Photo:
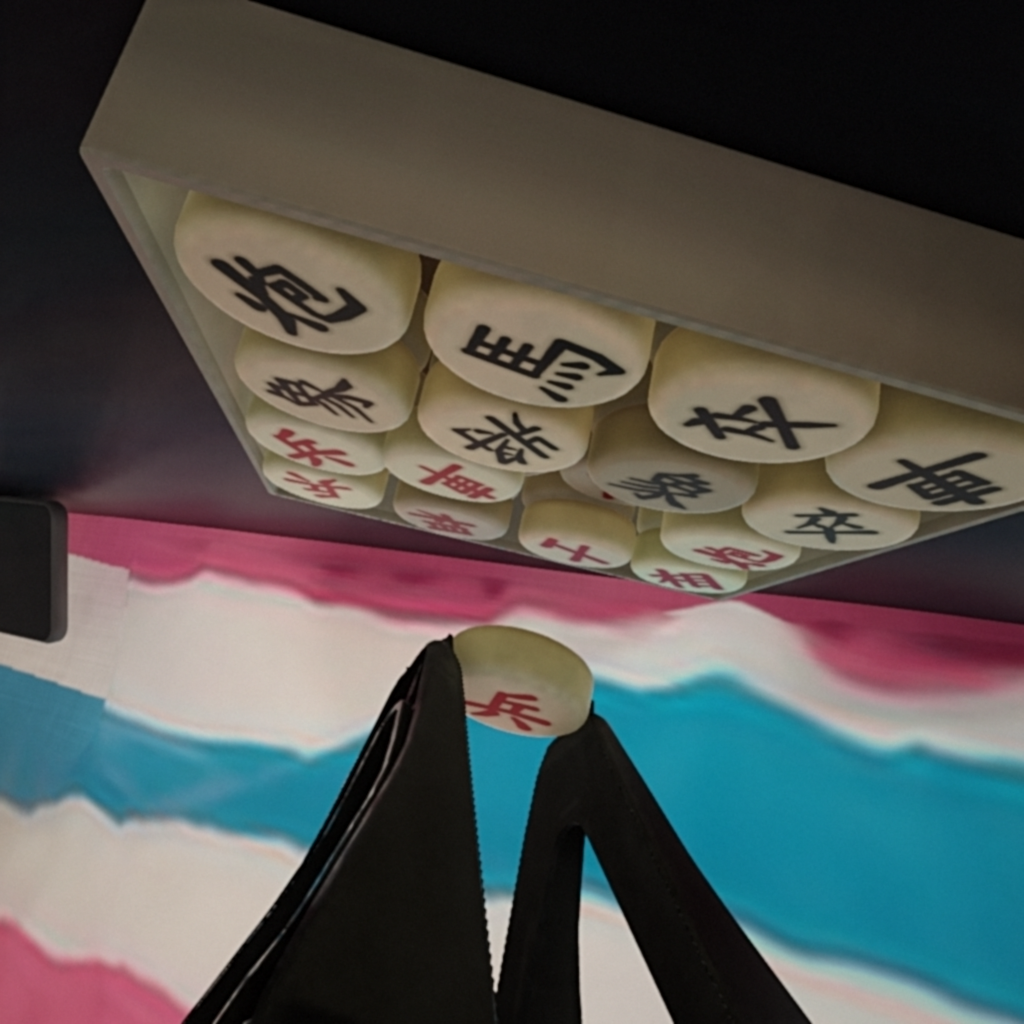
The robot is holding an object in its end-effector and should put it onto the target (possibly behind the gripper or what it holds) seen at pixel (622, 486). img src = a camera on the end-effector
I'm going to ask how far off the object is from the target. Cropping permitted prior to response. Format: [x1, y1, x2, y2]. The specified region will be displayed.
[390, 380, 810, 800]
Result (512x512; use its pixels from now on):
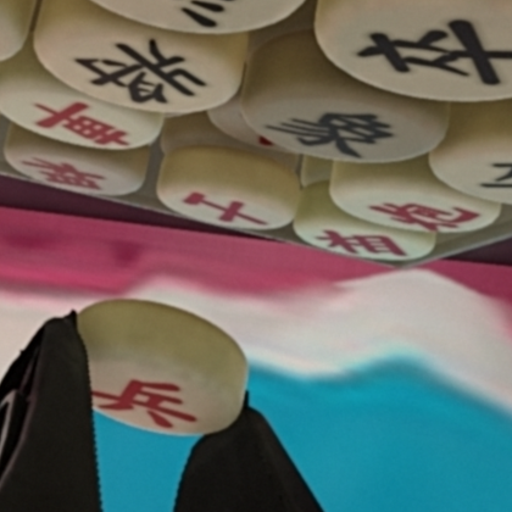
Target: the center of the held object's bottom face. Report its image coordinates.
(160, 340)
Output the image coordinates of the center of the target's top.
(283, 129)
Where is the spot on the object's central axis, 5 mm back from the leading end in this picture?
(152, 372)
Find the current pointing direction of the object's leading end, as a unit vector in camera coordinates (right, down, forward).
[0.25, -0.77, 0.59]
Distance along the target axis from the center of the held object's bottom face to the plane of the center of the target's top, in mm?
38 mm
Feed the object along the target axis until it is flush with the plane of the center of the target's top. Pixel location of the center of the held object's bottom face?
(208, 100)
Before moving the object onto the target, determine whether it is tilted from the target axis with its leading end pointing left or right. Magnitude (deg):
right, 3°
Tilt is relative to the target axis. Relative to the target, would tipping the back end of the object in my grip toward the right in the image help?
Yes
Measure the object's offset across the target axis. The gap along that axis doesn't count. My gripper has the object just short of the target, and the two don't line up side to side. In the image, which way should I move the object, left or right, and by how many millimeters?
Right, 13 mm
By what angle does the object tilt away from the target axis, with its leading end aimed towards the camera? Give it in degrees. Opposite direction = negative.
-20
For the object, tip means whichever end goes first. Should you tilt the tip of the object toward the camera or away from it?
toward
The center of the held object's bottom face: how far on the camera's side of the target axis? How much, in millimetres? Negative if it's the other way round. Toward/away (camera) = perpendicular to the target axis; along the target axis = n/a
7
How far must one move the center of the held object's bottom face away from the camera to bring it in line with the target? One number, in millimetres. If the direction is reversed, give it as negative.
7
